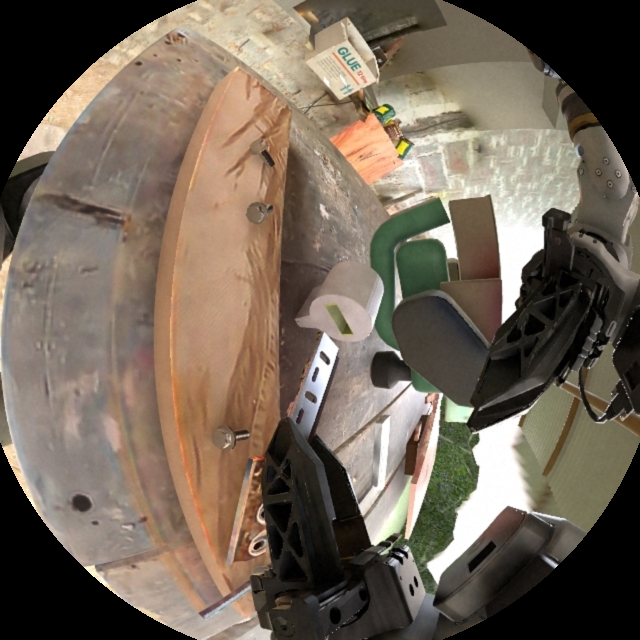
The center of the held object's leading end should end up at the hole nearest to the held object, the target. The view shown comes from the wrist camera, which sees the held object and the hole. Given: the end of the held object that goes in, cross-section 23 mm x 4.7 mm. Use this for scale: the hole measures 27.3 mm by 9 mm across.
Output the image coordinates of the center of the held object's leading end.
(330, 342)
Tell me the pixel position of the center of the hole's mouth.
(339, 320)
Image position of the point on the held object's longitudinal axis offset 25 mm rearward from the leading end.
(317, 378)
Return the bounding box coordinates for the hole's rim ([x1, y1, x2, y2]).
[325, 304, 352, 334]
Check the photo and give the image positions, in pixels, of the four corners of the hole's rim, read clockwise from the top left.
(325, 306), (337, 304), (352, 333), (341, 334)
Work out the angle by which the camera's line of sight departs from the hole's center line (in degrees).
51
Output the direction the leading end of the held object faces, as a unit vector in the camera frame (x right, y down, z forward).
[0.31, -0.78, 0.54]
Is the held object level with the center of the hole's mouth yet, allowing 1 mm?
No
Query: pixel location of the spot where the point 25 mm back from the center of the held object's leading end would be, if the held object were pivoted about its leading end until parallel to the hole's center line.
(314, 375)
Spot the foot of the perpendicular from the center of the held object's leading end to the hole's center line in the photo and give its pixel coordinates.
(329, 342)
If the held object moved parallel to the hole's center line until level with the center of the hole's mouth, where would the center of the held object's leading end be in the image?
(340, 320)
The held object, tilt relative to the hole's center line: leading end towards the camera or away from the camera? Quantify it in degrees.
5 degrees towards
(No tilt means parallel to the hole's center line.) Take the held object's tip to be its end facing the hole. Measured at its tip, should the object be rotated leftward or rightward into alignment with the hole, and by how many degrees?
Rightward, 5°
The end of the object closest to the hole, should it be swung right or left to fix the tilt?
It should be swung right.
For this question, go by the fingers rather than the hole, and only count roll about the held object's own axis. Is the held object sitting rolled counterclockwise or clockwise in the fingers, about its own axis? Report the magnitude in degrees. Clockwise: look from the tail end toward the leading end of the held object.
1 degree counterclockwise
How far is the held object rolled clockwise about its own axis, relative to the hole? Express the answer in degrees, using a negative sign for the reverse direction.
-1
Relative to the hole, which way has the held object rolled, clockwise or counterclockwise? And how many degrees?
1 degree counterclockwise
